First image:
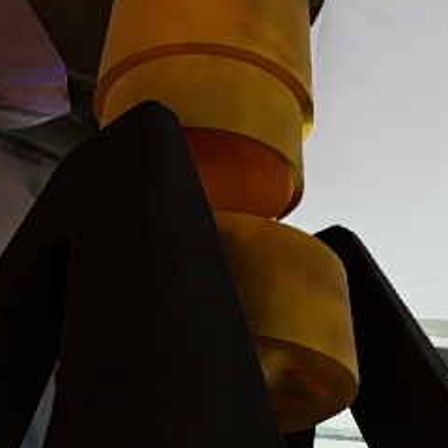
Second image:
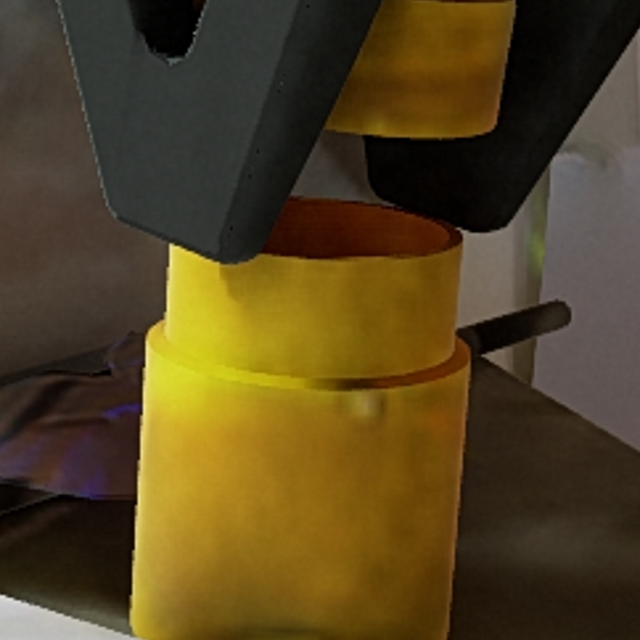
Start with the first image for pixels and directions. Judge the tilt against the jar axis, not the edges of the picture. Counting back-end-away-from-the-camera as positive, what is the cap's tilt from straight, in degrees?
-5 degrees
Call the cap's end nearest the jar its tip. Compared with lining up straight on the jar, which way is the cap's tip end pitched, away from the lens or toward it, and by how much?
Away from the lens, 5°
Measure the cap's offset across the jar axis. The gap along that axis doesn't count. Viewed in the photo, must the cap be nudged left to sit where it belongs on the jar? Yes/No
Yes
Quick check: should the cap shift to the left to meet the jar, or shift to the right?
It should shift to the left.
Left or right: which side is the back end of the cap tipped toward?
Right
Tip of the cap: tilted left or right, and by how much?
Left by 2°
